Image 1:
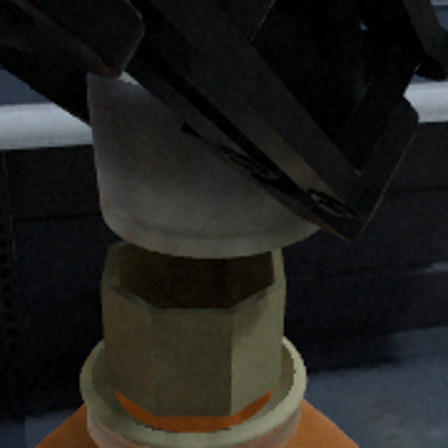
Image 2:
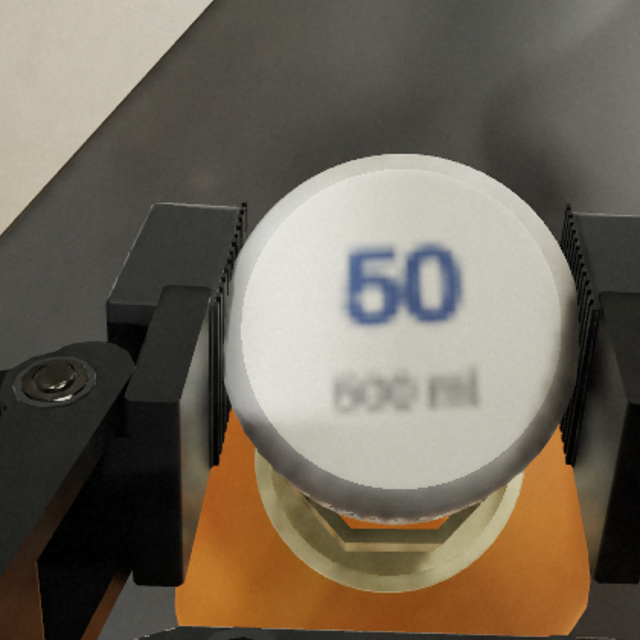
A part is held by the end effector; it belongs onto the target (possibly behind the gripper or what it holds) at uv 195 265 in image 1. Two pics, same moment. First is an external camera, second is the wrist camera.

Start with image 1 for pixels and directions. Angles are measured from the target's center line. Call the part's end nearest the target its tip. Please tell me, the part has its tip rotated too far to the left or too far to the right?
Too far to the right.
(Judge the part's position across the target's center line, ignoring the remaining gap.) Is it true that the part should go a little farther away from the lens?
No
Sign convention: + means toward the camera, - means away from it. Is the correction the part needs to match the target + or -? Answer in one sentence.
The correction is +.
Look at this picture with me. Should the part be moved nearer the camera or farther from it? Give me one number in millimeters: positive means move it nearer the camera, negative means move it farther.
+4 mm
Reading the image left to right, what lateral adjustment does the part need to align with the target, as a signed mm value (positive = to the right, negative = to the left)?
-3 mm
